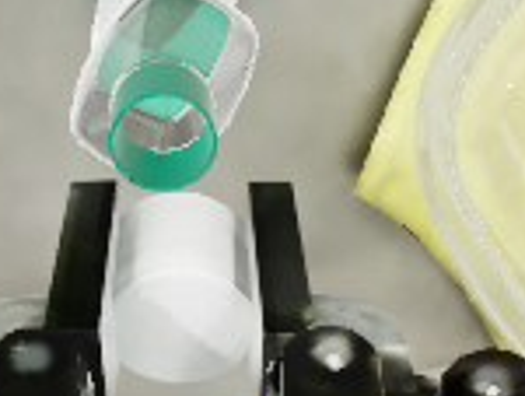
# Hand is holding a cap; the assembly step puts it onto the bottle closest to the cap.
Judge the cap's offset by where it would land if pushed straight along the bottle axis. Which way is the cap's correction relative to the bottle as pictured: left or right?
Left
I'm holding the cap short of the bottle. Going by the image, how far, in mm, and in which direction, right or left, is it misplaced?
2.2 mm, right
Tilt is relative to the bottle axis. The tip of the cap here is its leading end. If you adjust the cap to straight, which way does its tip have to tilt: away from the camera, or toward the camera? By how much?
Away from the camera, 8 degrees
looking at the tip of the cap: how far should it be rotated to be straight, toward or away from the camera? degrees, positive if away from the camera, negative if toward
+8°
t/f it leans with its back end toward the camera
false
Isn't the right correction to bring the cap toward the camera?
Yes
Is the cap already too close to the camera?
No
